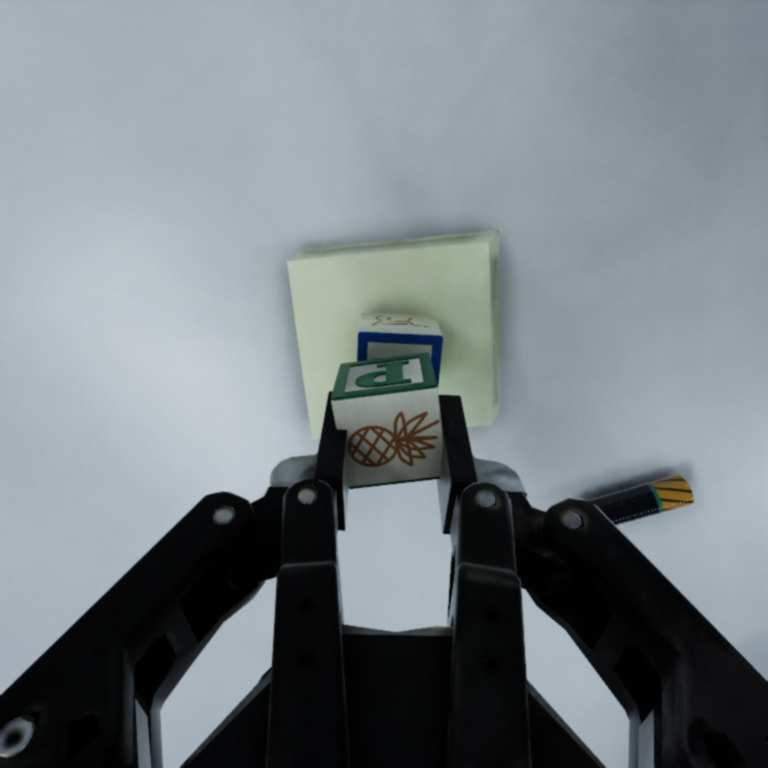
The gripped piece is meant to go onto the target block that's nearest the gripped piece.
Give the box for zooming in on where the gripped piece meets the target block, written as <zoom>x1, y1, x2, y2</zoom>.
<zoom>310, 320, 480, 490</zoom>
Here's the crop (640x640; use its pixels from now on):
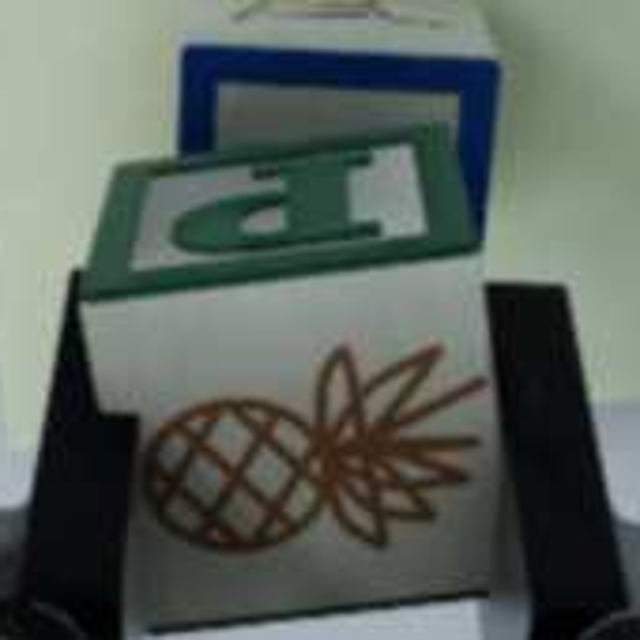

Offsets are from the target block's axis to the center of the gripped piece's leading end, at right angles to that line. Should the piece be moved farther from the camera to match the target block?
No

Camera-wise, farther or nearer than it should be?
Farther

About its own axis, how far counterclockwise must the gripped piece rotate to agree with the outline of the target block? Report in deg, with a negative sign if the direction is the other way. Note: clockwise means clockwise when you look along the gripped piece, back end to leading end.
-10.6

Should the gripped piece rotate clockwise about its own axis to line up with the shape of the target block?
yes

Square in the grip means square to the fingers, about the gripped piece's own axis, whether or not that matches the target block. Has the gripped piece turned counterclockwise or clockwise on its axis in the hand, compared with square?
counterclockwise
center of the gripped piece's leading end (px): (302, 296)
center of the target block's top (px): (332, 203)
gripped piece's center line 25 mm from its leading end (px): (303, 423)
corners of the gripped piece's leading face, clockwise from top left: (112, 163), (448, 119), (482, 422), (167, 460)
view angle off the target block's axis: 20.6°
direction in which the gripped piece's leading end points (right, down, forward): [0.01, -0.36, 0.93]
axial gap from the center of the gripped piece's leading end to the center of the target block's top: 0.0103 m
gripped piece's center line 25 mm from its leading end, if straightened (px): (308, 425)
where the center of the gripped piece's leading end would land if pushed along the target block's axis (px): (300, 253)
